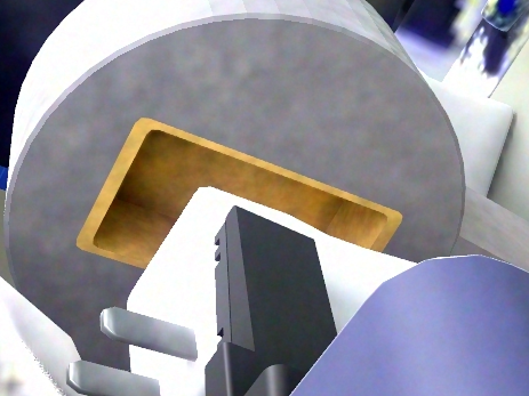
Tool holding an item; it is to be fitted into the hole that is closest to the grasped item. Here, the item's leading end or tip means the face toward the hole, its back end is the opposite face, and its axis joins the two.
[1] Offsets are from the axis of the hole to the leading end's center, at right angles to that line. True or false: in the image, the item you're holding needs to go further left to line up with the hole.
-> True
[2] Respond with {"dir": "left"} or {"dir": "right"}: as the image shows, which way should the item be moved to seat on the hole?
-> {"dir": "left"}
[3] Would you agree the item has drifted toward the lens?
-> Yes
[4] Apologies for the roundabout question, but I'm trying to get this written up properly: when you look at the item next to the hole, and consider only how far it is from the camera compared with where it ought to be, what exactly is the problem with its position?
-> It's too close to the camera
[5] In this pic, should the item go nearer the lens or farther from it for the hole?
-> Farther
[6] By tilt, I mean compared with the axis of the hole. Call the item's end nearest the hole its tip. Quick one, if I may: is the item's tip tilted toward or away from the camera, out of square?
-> Toward
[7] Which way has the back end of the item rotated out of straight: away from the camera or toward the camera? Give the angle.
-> Away from the camera, 5.8°
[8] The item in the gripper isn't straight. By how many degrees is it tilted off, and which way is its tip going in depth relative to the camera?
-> 5.8°, tip toward the camera
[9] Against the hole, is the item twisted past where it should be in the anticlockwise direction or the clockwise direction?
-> clockwise
